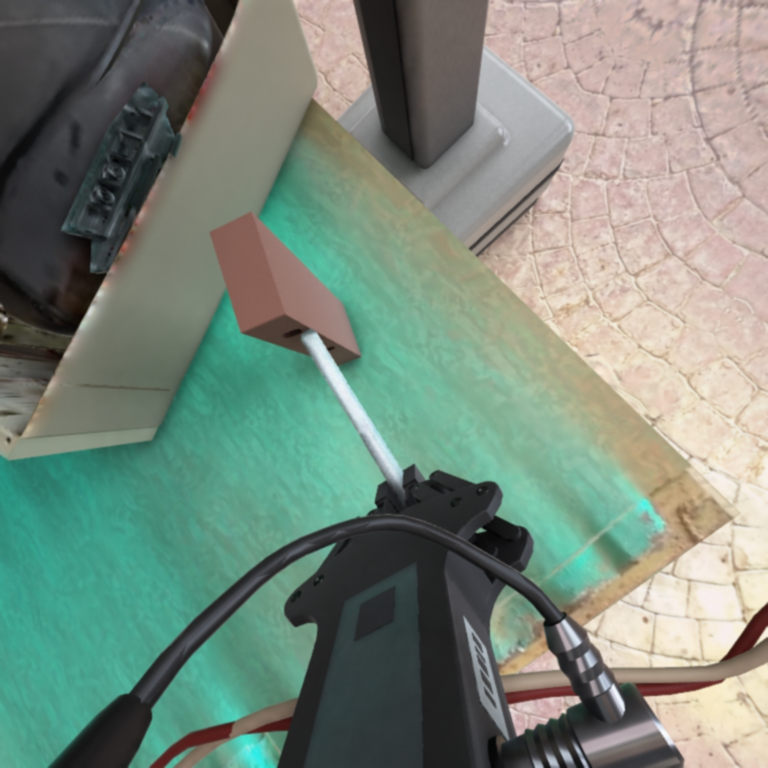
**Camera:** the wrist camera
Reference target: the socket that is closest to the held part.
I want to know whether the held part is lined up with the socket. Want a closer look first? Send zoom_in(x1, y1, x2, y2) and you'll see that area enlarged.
zoom_in(250, 310, 350, 410)
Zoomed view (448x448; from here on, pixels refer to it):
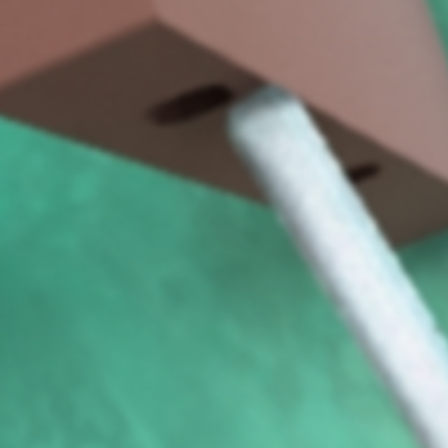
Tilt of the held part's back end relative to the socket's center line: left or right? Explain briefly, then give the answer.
Leading end at x=256, y=103
30 mm back along its center line: x=373, y=296
If it were straight, that would be at x=327, y=318
The difference has a component of 50.3 px right
At about 7.87 px/mm, that's 50.3 / 7.87 = 6.4 mm
Its back end leans asin(6.4 / 30) = 12° that way, so its leading end points left
Answer: right
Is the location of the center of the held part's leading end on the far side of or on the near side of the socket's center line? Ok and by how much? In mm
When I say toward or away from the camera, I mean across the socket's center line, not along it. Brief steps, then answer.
Leading end at x=256, y=103, socket at x=189, y=105
Gap along the axis ≈ 1.5 mm
Pushed straight in, it lands at x=252, y=93
Its miss has a component of 5.2 px to the far side
Scale that way ≈ 2.69 px/mm
Offset = 5.2 / 2.69 = 1.9 mm
Answer: far side, 1.9 mm
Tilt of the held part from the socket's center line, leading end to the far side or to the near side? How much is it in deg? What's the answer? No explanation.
far side, 2°
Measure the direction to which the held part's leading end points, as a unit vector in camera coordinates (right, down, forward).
[-0.53, -0.84, 0.10]
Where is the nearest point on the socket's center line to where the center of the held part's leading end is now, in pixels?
x=193, y=116
